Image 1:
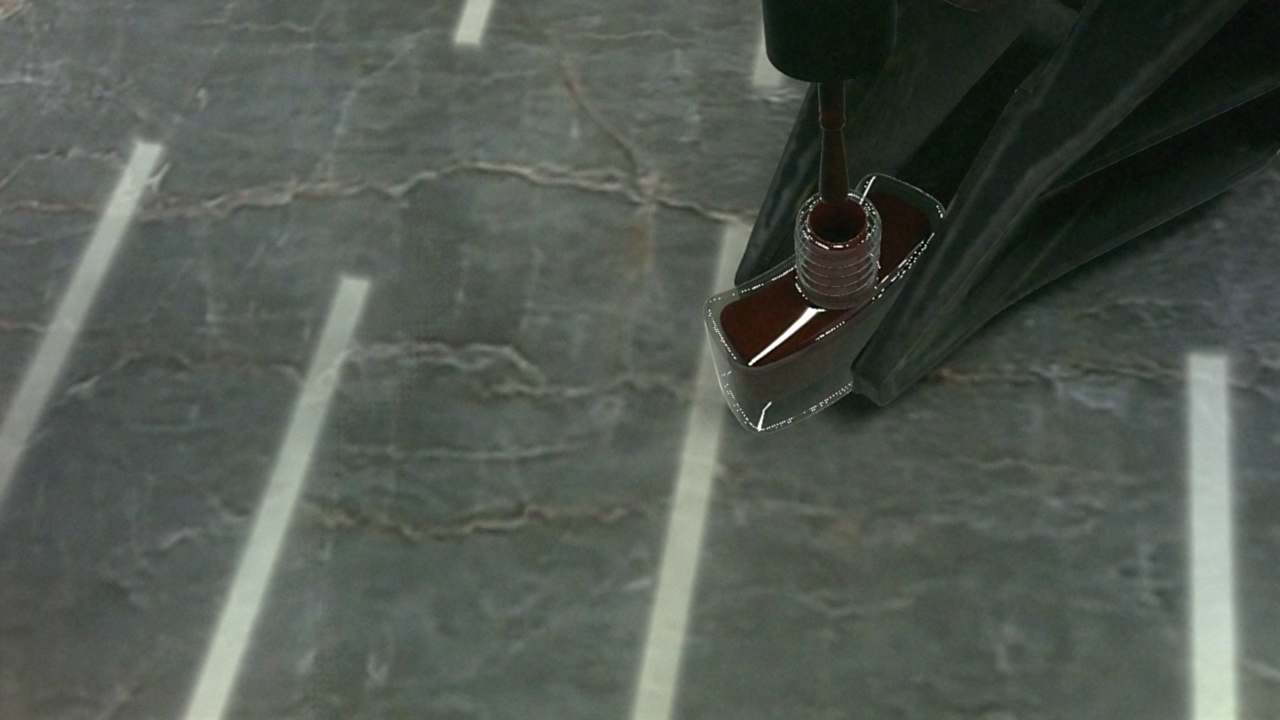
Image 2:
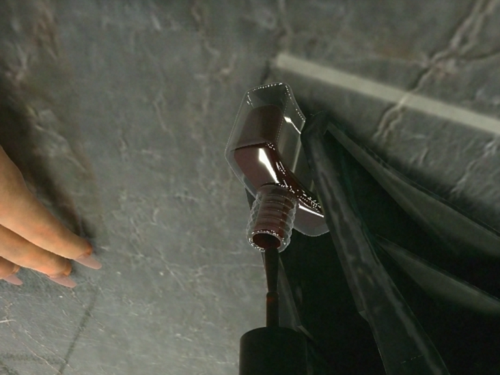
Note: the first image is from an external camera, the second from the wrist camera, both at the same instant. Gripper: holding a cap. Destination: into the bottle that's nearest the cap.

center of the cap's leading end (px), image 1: [834, 199]
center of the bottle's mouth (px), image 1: [837, 219]
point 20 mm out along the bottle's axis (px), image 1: [841, 128]
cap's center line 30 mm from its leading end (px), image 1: [828, 6]
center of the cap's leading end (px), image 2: [271, 249]
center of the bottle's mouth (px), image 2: [266, 241]
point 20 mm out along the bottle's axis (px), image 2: [247, 310]
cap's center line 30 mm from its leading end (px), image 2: [272, 362]
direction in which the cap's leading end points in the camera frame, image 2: [0.02, -0.76, 0.65]
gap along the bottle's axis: 2.2 mm
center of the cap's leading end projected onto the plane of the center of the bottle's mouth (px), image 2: [273, 242]
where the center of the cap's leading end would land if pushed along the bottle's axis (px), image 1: [834, 208]
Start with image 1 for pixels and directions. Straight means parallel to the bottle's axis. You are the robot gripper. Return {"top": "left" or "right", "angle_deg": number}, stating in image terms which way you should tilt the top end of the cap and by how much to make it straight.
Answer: {"top": "right", "angle_deg": 3}
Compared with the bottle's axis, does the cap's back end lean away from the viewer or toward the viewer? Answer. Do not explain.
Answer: away
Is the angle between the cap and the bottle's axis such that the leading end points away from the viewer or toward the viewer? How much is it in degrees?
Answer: toward, 12°
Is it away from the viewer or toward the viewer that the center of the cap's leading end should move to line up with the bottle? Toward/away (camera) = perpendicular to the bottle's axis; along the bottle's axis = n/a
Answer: toward
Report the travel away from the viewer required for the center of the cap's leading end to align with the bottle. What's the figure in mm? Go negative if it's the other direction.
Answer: -1.8
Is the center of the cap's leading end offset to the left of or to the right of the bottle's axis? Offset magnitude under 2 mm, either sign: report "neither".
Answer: neither
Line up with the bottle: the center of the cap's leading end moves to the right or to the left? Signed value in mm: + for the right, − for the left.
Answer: +0.5
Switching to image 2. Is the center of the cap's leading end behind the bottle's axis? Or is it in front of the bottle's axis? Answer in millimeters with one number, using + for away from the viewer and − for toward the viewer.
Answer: -0.6
